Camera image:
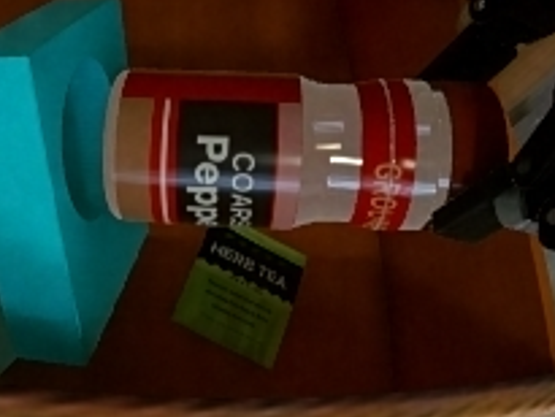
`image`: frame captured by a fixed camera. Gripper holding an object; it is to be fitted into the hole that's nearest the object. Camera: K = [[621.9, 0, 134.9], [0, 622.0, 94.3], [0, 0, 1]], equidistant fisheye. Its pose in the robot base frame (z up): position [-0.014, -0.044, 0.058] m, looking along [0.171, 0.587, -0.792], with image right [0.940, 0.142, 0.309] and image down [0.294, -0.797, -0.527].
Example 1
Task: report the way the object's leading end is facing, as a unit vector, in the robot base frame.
[-0.91, -0.01, -0.42]

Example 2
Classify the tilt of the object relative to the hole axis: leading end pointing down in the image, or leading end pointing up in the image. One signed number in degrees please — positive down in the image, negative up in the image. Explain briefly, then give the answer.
Leading end at [117, 144]
50 mm back along its center line: [260, 150]
If it were straight, that would be at [260, 142]
The difference has a component of 8.1 px down in the image
At about 2.95 px/mm, that's 8.1 / 2.95 = 2.7 mm
Its tail end leans asin(2.7 / 50) = 3° that way, so its leading end points up in the image
So: -3

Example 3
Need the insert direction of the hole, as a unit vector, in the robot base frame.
[-0.85, 0.00, -0.53]

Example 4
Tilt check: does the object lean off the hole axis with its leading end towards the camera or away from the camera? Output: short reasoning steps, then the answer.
If it were straight, the object would be seen about 73° from end-on
It's seen about 78° from end-on
Its tail end leans 78 - 73 = 5° away from the camera, so its leading end points towards the camera
So: towards
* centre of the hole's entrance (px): [92, 139]
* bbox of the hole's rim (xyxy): [61, 57, 117, 221]
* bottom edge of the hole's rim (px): [93, 220]
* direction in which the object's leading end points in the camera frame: [-0.98, -0.03, 0.18]
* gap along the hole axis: 8.2 mm
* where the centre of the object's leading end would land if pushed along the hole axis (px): [95, 144]
